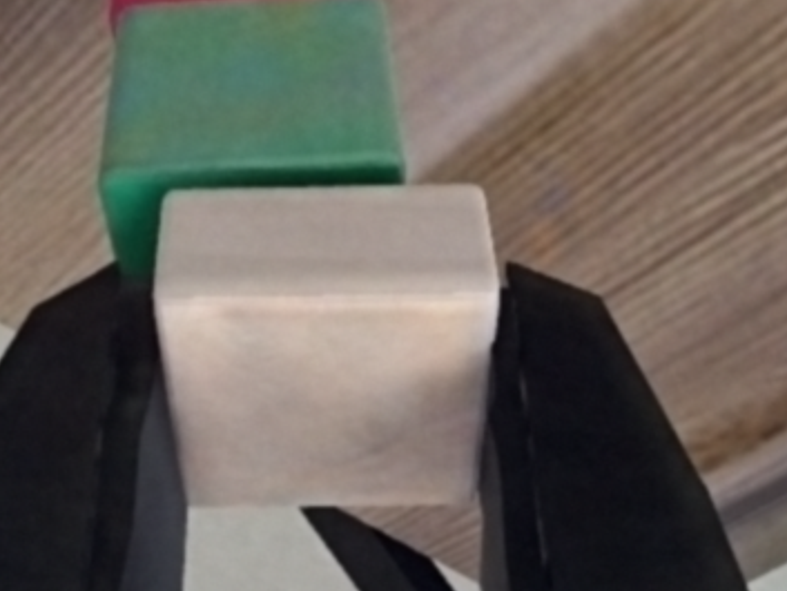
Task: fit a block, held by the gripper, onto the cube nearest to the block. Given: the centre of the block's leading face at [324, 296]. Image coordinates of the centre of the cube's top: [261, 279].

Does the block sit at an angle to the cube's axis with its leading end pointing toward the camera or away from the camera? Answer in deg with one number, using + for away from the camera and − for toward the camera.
0.3
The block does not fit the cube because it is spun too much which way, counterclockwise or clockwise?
clockwise
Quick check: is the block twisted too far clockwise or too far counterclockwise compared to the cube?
clockwise
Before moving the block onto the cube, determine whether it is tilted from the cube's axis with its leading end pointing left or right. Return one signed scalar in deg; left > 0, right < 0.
-0.5
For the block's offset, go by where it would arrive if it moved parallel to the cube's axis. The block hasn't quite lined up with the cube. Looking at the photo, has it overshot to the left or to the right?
It has overshot to the right.
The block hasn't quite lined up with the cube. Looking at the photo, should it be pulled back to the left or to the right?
It should be pulled back to the left.
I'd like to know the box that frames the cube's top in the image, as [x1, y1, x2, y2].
[90, 156, 408, 382]
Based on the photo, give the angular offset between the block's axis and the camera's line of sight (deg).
45.2
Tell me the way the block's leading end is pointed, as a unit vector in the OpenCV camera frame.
[0.01, -0.71, 0.71]
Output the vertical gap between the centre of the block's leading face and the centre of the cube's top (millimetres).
2.9
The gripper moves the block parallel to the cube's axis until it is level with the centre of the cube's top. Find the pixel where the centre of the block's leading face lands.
[324, 275]
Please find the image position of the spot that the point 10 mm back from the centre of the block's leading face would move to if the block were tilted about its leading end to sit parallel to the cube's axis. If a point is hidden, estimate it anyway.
[326, 371]
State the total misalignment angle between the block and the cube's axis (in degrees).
0.6
